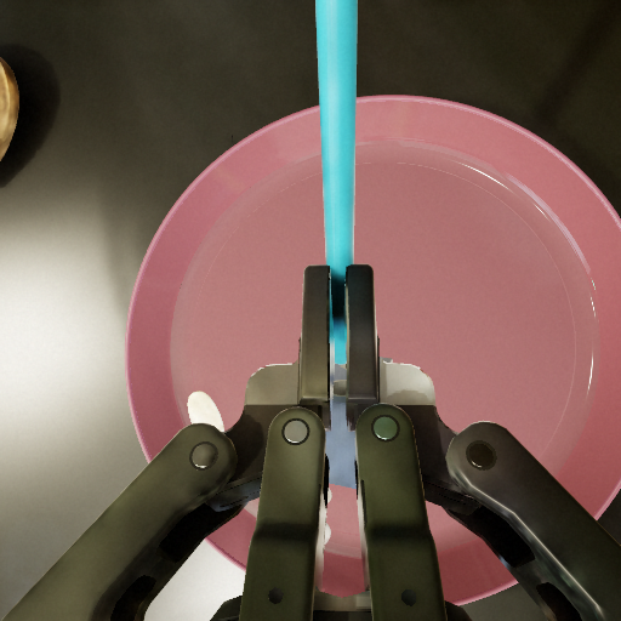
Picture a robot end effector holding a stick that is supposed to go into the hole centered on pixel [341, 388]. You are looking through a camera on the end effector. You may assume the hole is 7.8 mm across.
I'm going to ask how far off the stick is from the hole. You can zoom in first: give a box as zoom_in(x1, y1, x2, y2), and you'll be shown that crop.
zoom_in(240, 240, 420, 420)
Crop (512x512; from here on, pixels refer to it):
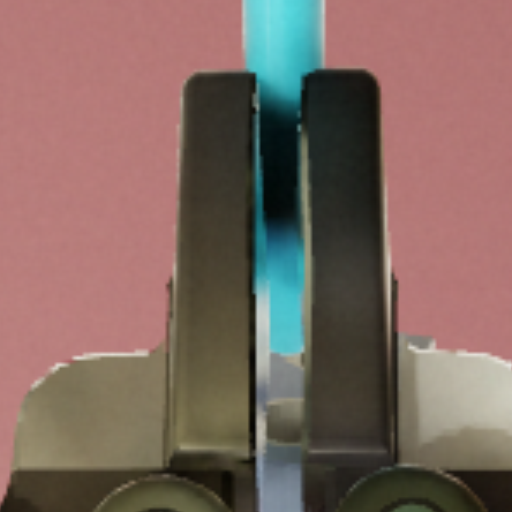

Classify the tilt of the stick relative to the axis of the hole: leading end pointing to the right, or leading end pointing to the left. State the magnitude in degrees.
0 degrees

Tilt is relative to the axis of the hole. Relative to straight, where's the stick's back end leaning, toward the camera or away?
It's leaning toward the camera.

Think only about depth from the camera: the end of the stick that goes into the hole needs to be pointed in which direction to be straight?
Toward the camera

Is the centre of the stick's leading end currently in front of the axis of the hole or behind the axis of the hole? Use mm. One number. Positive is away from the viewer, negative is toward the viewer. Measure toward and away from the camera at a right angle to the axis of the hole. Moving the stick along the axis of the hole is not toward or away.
6.4

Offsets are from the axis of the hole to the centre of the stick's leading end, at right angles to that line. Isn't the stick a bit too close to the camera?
No
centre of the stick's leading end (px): (287, 333)
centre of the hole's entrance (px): (289, 421)
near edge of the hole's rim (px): (290, 442)
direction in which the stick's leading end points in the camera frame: [0.05, 0.67, 0.74]
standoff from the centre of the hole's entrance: 7.5 mm
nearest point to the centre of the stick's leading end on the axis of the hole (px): (288, 363)
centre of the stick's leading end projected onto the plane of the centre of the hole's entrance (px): (288, 389)
